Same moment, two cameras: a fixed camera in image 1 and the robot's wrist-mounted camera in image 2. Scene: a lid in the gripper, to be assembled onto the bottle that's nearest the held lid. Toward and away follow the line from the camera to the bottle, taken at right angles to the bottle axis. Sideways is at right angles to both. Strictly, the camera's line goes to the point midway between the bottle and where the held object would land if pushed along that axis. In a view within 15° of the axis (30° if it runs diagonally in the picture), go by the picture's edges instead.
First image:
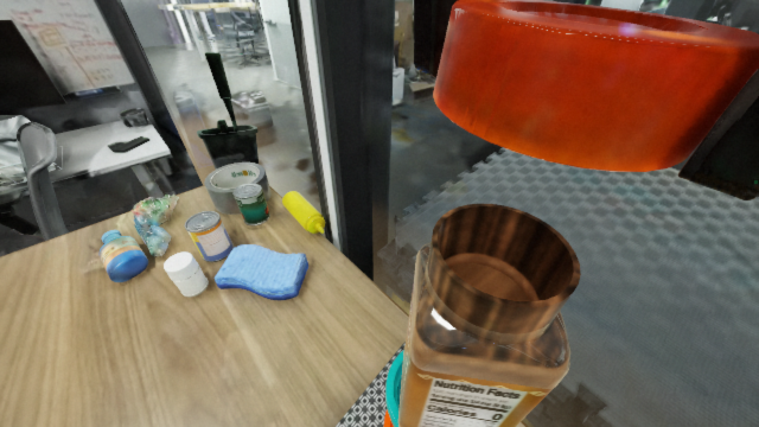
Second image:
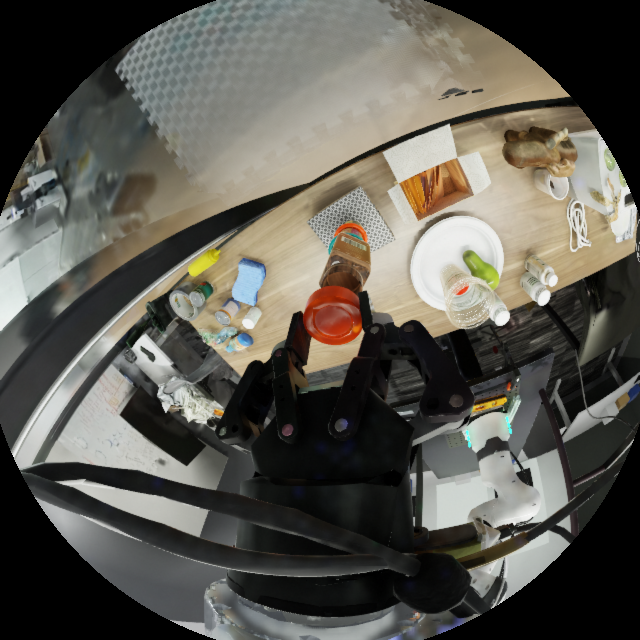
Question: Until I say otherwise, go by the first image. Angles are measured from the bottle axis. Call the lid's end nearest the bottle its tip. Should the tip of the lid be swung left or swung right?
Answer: It should be swung right.

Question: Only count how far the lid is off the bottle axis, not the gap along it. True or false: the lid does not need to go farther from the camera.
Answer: True

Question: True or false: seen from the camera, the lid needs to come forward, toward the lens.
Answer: True

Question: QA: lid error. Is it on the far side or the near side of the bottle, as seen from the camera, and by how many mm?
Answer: Far side, 1.6 mm

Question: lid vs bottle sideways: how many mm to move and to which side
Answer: 1.5 mm, right

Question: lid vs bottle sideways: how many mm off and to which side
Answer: 1.5 mm, left

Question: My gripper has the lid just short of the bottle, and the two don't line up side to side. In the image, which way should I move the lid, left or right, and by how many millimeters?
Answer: Right, 1.5 mm
